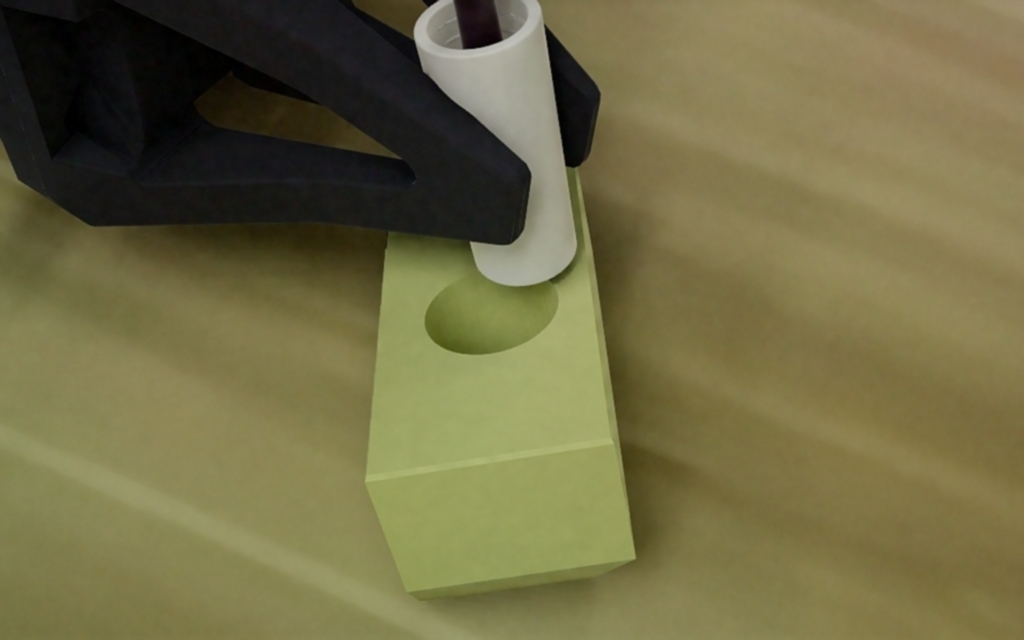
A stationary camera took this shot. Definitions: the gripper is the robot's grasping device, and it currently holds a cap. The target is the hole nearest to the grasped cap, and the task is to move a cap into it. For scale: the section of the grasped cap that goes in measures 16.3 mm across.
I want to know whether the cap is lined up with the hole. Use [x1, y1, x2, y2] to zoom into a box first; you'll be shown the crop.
[160, 0, 720, 560]
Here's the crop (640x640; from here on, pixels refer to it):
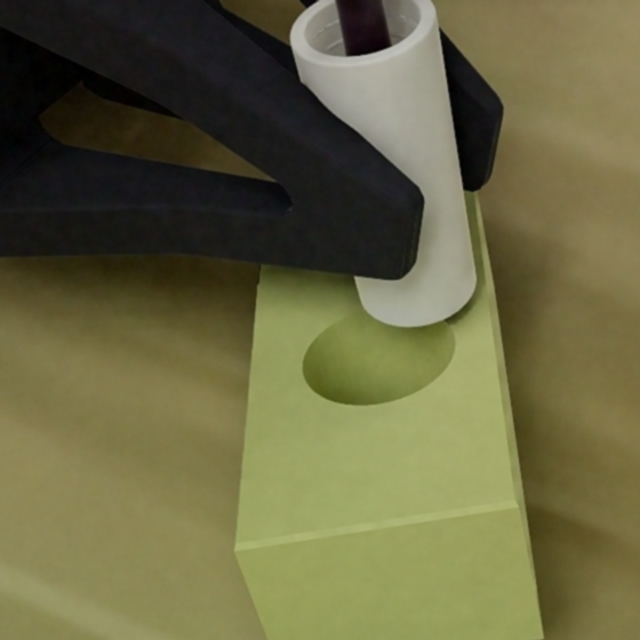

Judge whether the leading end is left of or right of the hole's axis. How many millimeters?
7.1 mm right

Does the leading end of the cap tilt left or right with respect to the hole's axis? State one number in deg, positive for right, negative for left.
0

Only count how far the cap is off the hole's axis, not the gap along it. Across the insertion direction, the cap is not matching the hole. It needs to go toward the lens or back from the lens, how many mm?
Toward the lens, 8.5 mm.

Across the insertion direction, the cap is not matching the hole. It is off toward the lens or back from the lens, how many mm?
Back from the lens, 8.5 mm.

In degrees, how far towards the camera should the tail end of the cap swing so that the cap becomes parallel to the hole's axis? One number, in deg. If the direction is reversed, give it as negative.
-6

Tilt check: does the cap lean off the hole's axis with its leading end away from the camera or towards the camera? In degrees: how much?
6° away

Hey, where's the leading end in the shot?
(418, 287)

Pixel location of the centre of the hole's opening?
(378, 353)

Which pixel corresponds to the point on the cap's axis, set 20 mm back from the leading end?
(392, 168)

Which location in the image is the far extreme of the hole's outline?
(369, 309)

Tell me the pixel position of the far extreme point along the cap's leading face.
(408, 251)

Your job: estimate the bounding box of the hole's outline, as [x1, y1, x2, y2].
[302, 305, 455, 405]

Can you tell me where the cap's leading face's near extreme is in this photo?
(428, 326)

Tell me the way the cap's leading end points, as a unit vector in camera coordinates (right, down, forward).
[0.16, 0.70, 0.69]

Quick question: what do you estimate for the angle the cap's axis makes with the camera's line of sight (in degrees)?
49

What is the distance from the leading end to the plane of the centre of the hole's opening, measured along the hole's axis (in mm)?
2.8

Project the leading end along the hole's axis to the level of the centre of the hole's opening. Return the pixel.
(421, 304)
